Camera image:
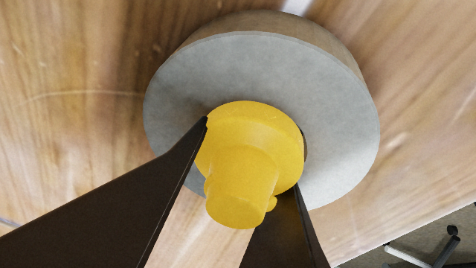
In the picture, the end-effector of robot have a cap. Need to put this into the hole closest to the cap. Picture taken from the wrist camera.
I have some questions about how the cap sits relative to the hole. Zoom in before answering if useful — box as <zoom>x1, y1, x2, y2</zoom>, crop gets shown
<zoom>160, 40, 360, 240</zoom>
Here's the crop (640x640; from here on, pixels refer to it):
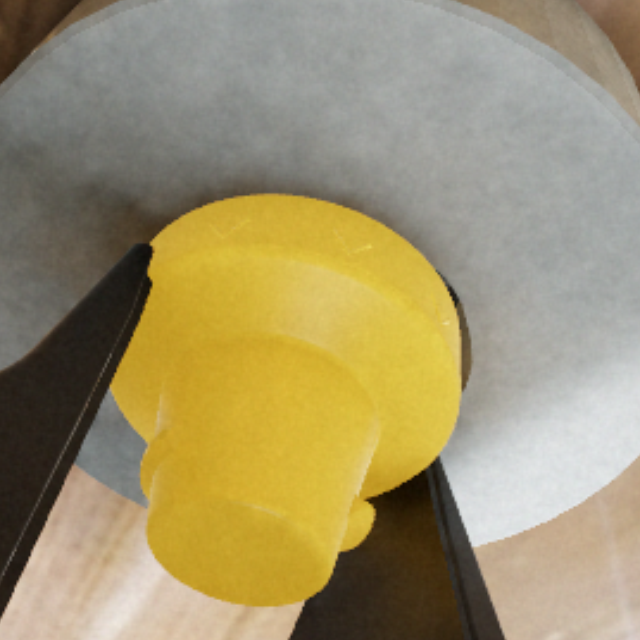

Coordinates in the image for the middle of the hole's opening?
(294, 351)

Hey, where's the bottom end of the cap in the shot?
(288, 336)

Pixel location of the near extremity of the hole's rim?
(325, 209)

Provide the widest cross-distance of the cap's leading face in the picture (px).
336

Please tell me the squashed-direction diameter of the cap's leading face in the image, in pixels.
247

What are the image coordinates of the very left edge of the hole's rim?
(127, 315)

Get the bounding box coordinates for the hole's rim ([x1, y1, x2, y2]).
[128, 205, 471, 462]

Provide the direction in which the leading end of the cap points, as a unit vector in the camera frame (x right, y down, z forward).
[0.19, -0.63, 0.75]

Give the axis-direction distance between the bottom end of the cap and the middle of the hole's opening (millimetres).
1.7

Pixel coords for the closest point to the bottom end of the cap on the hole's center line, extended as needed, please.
(292, 360)

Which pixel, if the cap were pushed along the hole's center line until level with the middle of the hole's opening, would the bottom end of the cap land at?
(290, 327)

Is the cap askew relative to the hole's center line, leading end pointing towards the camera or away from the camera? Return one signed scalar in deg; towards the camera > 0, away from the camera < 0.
0

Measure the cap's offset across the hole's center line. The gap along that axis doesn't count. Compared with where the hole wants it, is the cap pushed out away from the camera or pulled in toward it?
Pulled in

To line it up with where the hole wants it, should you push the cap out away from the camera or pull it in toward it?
Push out

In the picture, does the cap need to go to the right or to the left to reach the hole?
It needs to go to the right.

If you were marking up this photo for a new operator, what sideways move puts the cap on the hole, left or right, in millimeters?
Right, 1.1 mm
